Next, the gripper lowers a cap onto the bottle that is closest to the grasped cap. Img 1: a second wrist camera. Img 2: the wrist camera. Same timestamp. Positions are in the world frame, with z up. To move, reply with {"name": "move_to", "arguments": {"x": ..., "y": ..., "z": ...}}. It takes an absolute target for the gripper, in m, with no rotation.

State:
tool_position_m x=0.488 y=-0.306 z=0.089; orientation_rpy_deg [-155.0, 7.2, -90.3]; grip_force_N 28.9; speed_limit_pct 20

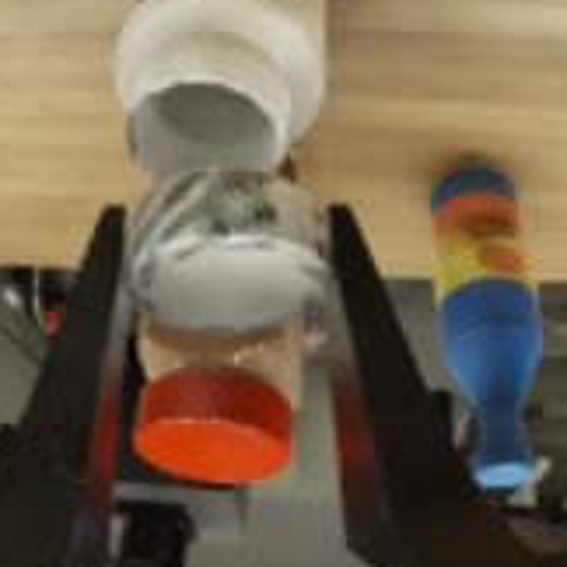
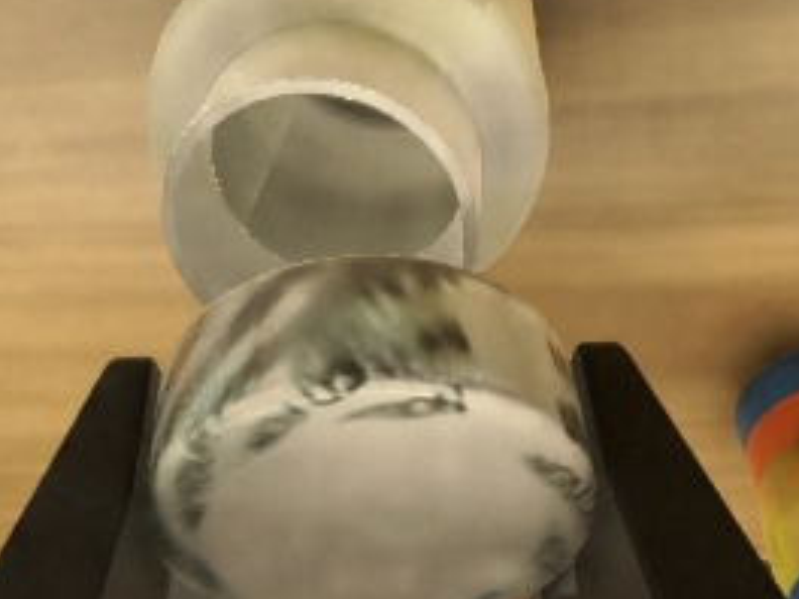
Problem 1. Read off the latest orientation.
[-155.0, 7.2, -90.3]
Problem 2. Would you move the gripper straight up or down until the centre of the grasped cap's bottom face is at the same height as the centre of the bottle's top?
{"name": "move_to", "arguments": {"x": 0.488, "y": -0.306, "z": 0.082}}
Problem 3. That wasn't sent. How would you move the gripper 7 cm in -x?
{"name": "move_to", "arguments": {"x": 0.418, "y": -0.306, "z": 0.089}}
